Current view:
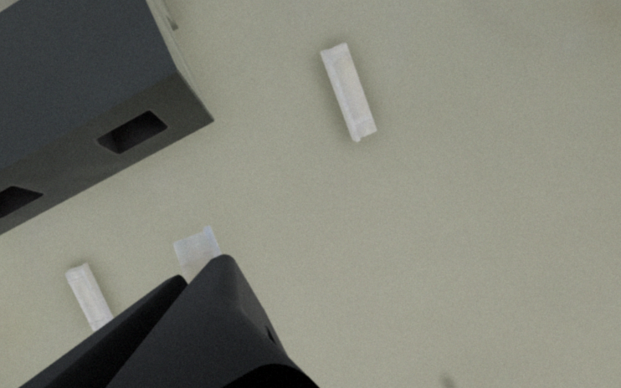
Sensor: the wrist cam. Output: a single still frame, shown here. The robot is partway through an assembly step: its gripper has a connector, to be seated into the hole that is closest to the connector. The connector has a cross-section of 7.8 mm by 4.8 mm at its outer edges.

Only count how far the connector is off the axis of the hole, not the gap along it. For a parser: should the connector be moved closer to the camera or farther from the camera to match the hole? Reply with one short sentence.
It should be moved closer to the camera.
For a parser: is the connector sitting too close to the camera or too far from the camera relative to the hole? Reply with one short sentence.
It is too far from the camera.
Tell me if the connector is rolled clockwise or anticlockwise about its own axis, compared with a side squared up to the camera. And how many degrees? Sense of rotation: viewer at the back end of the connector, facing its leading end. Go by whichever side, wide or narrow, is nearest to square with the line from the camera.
clockwise, 3°
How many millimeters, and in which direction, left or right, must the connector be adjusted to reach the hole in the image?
3.3 mm, left
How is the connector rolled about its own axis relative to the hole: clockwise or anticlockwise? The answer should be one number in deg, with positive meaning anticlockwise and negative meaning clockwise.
-19
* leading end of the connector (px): [191, 235]
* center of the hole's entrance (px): [132, 133]
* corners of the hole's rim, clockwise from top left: [93, 140], [149, 109], [169, 127], [118, 154]
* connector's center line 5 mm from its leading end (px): [200, 259]
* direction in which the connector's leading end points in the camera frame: [-0.38, -0.87, 0.33]
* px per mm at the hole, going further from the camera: 2.5
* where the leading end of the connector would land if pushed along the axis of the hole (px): [151, 136]
